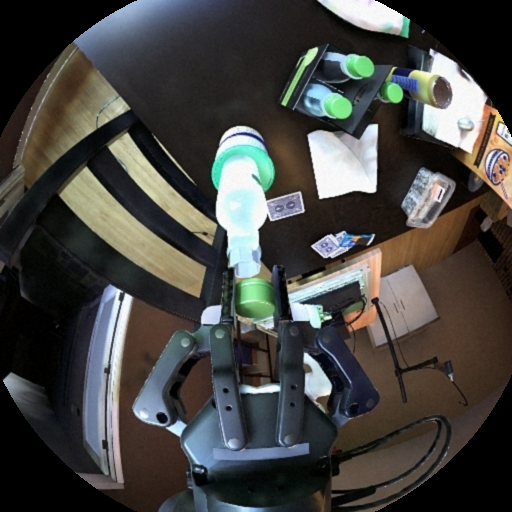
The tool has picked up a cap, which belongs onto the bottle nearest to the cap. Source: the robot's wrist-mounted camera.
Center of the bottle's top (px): [245, 269]
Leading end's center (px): [254, 289]
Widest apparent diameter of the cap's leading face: 40 px
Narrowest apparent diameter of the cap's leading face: 21 px
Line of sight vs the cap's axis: 60°
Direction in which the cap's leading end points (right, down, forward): [-0.03, -0.76, 0.65]
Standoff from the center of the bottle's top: 13.8 mm
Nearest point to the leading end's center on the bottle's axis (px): [246, 286]
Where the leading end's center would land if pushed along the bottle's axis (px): [252, 272]

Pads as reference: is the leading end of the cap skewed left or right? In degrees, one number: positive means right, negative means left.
+1

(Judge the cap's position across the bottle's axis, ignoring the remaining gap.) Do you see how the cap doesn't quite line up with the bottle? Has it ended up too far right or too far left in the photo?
It's ended up too far right.

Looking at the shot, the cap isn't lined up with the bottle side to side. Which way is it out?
Right

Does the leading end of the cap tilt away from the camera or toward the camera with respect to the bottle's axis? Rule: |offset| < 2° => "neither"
neither

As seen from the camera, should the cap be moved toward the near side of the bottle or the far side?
near

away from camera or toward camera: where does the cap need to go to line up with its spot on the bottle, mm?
toward camera, 4.9 mm

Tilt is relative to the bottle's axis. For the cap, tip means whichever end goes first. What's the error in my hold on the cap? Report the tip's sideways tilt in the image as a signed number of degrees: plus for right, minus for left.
3°

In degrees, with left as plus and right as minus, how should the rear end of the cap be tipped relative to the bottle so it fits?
-3°
